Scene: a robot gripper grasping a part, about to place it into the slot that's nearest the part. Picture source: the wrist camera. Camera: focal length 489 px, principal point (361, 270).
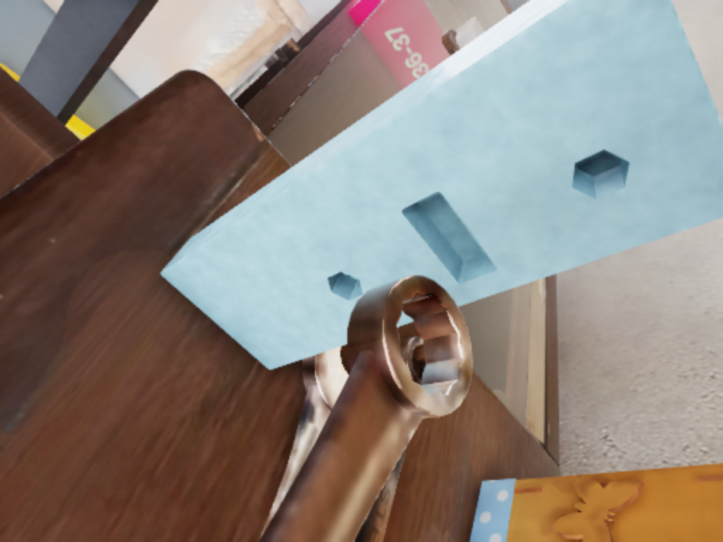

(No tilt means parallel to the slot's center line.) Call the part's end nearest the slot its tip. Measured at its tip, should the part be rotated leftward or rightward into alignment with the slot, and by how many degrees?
Leftward, 10°
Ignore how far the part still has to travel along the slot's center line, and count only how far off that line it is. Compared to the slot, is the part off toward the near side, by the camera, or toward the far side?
Toward the near side, 1.6 mm.
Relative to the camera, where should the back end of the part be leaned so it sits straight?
Away from the camera
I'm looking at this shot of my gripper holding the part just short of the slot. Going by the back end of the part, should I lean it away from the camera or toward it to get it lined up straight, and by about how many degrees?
Away from the camera, 2°
